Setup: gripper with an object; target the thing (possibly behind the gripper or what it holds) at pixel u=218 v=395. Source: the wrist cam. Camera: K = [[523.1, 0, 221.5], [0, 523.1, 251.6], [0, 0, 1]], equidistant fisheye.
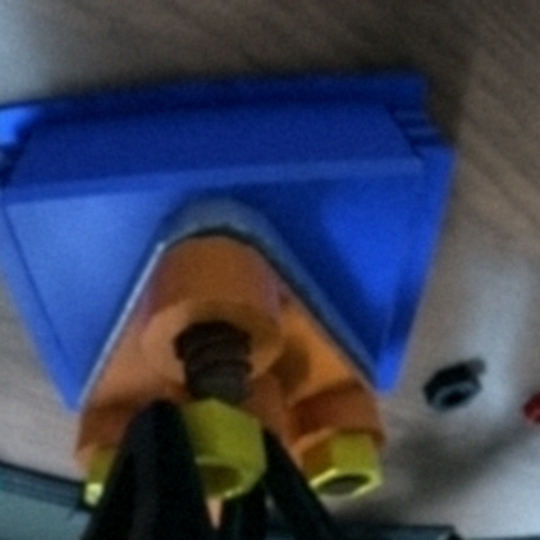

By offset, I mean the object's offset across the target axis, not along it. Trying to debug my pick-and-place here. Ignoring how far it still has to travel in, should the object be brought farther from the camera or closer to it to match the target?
Closer
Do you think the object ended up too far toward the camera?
No
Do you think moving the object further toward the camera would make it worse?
No
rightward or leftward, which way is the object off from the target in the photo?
leftward
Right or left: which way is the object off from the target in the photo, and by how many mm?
Left, 5.6 mm
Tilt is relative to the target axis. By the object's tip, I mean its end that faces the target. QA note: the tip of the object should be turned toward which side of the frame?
Right
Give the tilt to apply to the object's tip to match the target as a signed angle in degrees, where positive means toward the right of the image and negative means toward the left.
+3°
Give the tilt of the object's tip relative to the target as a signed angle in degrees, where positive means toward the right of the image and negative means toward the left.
-3°
